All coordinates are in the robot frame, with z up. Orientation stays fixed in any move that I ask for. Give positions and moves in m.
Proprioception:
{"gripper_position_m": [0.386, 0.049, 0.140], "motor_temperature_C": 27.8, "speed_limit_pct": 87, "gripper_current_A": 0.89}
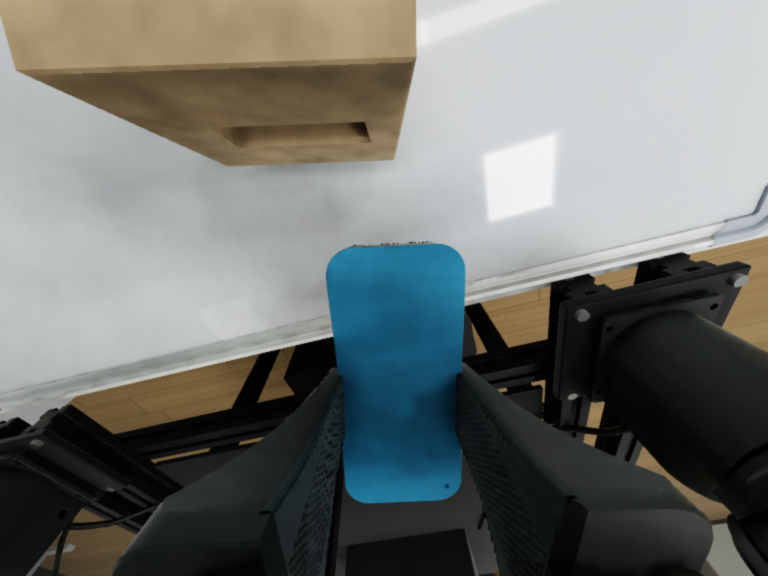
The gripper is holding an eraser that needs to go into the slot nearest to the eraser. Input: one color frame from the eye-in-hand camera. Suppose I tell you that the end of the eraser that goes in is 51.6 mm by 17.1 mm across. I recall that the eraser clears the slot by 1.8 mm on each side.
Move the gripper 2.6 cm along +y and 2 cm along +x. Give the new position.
[0.406, 0.075, 0.140]

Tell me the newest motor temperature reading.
27.8 C
